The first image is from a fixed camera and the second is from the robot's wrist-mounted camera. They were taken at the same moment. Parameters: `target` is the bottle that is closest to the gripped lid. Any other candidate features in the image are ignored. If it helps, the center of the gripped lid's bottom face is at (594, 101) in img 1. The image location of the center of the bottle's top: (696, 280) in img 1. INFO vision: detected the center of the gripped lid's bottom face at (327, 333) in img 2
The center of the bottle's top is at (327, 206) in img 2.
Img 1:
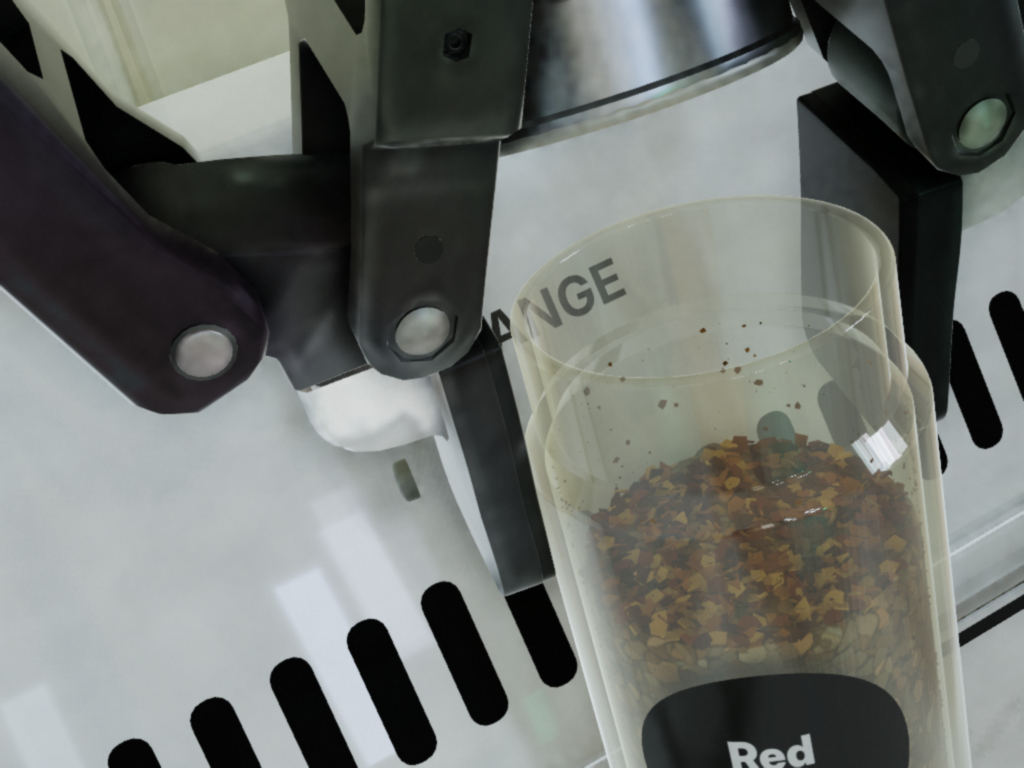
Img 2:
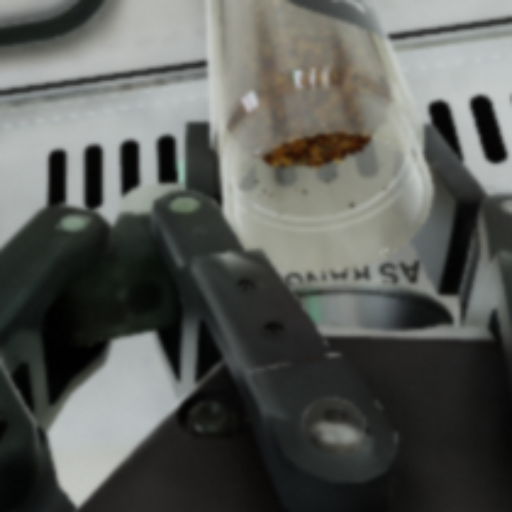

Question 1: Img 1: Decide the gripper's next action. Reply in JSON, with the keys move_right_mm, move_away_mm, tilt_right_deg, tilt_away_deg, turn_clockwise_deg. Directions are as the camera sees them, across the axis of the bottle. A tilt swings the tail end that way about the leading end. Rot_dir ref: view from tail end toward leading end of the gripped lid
{"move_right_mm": 6.7, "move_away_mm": -19.2, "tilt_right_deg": 4, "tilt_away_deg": -13, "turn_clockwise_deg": 0}
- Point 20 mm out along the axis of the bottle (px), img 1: (661, 94)
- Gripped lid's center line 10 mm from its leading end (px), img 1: (567, 10)
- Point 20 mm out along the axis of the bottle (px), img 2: (344, 288)
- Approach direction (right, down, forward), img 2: [0.04, -0.62, 0.78]
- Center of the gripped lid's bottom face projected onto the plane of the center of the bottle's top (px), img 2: (317, 277)
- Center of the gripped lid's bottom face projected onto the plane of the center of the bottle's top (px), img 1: (619, 216)
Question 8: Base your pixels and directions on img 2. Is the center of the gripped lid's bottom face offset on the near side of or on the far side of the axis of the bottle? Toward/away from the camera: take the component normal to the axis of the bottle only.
Far side
